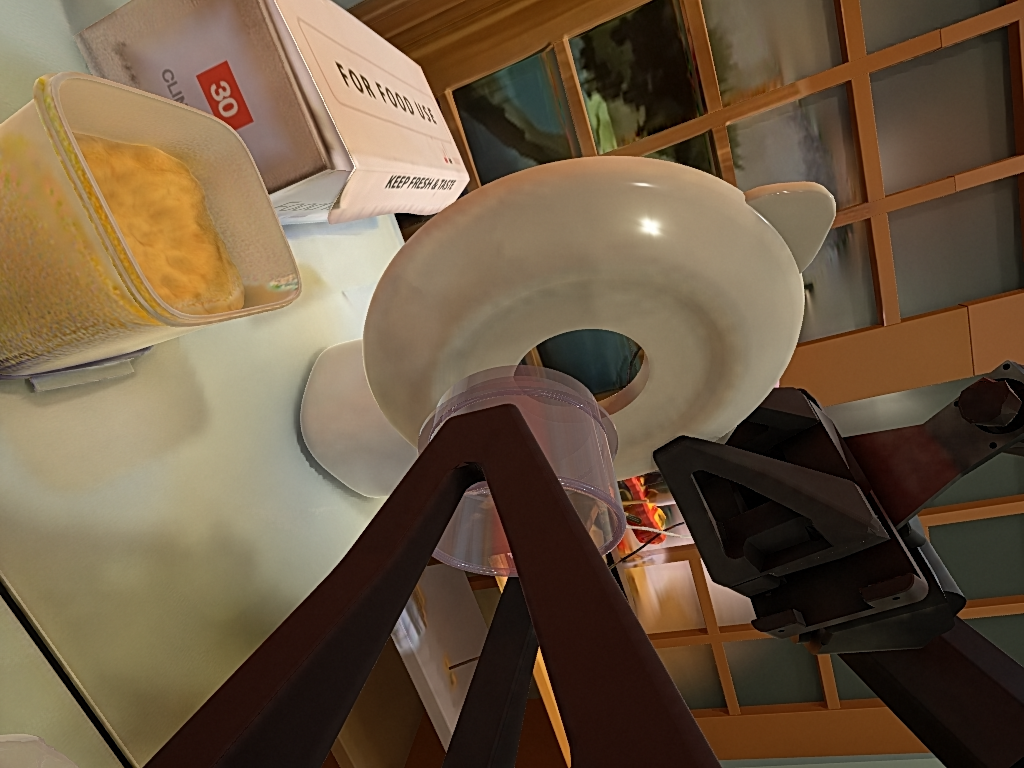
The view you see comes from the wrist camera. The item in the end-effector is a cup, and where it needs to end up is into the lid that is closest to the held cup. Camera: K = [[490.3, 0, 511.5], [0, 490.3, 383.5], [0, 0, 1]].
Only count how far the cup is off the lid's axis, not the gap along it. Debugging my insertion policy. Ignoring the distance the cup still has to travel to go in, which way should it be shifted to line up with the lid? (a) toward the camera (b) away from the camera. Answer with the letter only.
b
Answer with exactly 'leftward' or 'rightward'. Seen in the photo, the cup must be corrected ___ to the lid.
rightward
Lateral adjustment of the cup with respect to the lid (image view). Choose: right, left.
Right
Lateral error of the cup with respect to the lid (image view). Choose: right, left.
Left
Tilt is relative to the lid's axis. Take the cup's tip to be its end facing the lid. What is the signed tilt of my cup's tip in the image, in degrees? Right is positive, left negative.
2°
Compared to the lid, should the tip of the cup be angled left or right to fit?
Left.
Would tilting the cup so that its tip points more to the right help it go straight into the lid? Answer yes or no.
no
